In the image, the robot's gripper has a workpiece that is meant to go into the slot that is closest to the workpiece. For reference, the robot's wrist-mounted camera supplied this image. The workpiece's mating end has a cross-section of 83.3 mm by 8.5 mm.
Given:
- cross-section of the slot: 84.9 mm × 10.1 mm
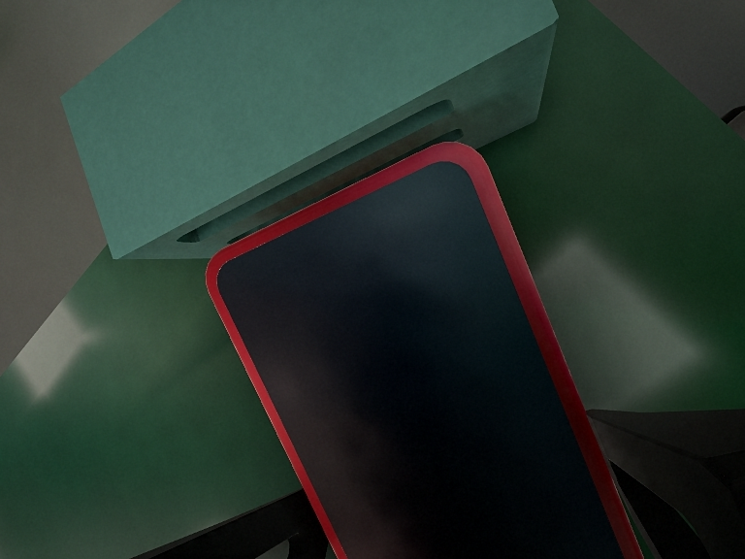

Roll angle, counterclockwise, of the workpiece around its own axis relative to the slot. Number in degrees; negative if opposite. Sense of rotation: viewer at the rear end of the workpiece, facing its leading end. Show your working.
Across its leading end, its midline runs from (212, 254) to (451, 137)
Matched to the slot, that would run from (216, 253) to (450, 135)
So it's rolled about 3° clockwise
Answer: -3
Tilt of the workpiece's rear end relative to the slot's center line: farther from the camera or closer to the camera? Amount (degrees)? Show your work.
If it were straight, the workpiece would be seen about 73° from end-on
It's seen about 82° from end-on
Its rear end leans 82 - 73 = 9° farther from the camera, so its leading end points closer to the camera
Answer: farther, 9 degrees
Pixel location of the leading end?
(320, 201)
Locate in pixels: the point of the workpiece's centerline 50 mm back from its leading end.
(395, 370)
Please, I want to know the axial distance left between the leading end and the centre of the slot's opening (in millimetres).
6.7 mm
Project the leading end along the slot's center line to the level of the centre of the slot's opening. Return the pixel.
(311, 177)
